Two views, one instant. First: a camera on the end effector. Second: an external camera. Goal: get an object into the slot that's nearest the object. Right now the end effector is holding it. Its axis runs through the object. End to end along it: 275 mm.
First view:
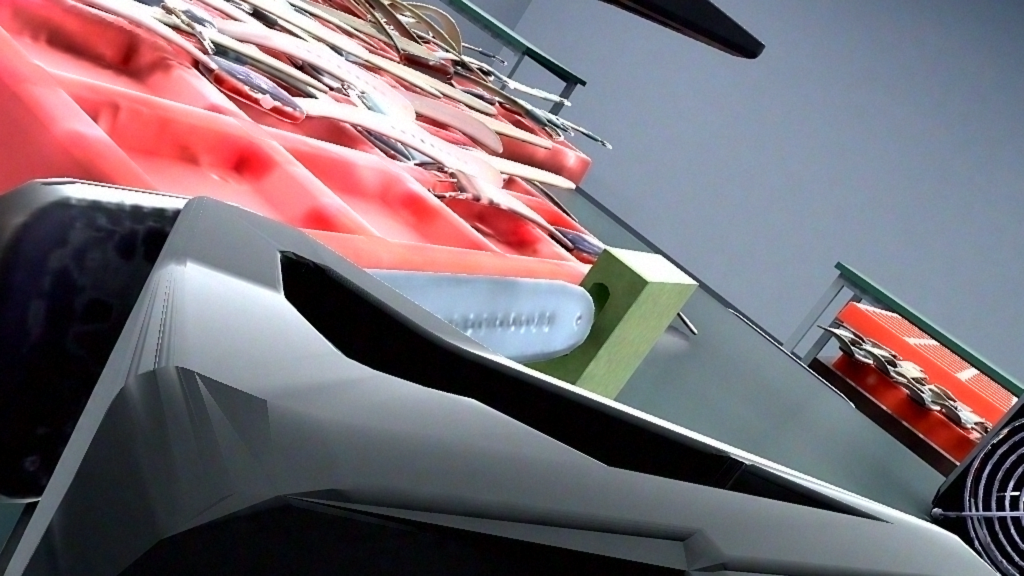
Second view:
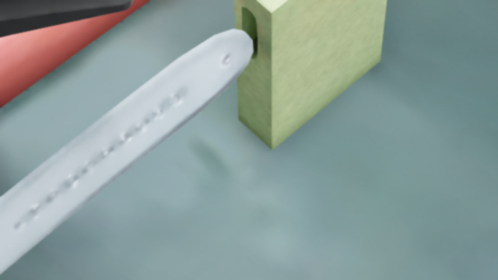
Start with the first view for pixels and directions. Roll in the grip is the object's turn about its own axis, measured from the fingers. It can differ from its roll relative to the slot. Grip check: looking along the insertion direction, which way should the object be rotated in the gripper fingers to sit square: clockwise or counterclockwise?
Clockwise
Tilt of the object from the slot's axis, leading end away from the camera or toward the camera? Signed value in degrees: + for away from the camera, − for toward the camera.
0
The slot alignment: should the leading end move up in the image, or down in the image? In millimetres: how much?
0.0 mm
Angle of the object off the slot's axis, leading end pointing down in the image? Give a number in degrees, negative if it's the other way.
1
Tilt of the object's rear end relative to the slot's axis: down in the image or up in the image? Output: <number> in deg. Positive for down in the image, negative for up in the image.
-1
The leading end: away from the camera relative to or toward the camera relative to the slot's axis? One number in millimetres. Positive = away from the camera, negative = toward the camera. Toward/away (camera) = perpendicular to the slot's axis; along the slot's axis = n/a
-3.3
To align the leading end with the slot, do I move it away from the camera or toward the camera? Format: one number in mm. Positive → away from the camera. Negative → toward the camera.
3.3
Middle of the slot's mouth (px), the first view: [581, 320]
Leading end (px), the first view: [589, 319]
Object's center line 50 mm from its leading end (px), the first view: [508, 321]
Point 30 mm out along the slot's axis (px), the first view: [535, 322]
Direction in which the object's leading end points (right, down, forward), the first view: [0.45, 0.02, 0.89]
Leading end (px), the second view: [250, 39]
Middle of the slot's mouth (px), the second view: [249, 34]
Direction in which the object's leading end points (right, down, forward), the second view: [0.73, -0.59, 0.35]
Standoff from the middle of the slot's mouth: 2.2 mm
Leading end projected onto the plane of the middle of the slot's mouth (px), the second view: [255, 35]
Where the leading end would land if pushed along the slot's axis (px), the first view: [592, 319]
